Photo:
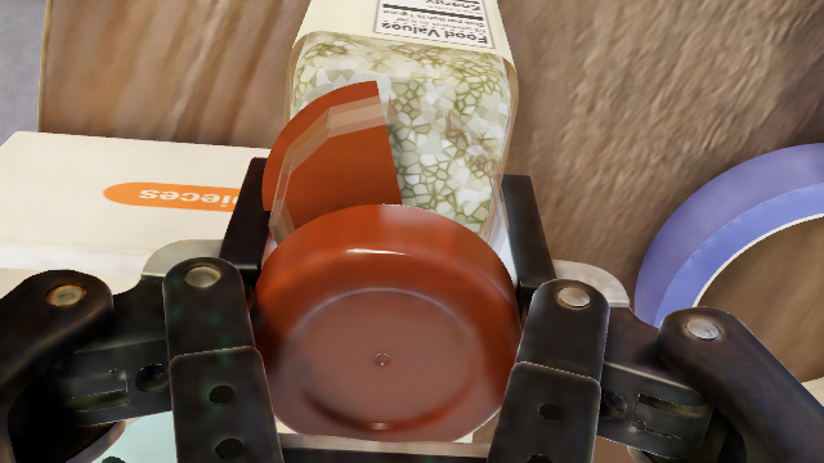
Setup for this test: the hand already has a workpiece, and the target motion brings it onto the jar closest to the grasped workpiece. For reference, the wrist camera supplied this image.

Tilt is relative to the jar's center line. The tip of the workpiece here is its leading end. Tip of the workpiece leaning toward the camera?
Yes

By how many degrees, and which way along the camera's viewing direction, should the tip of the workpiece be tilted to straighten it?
3.7° away from the camera

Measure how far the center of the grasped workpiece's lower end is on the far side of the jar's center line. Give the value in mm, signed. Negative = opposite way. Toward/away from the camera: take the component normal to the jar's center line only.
15.6

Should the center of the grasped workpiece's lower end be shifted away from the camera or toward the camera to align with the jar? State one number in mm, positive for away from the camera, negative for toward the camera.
-15.6
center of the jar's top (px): (387, 227)
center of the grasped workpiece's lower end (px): (384, 314)
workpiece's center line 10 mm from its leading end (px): (382, 354)
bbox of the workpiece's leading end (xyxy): [252, 203, 517, 408]
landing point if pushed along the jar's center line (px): (384, 306)
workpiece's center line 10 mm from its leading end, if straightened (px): (382, 351)
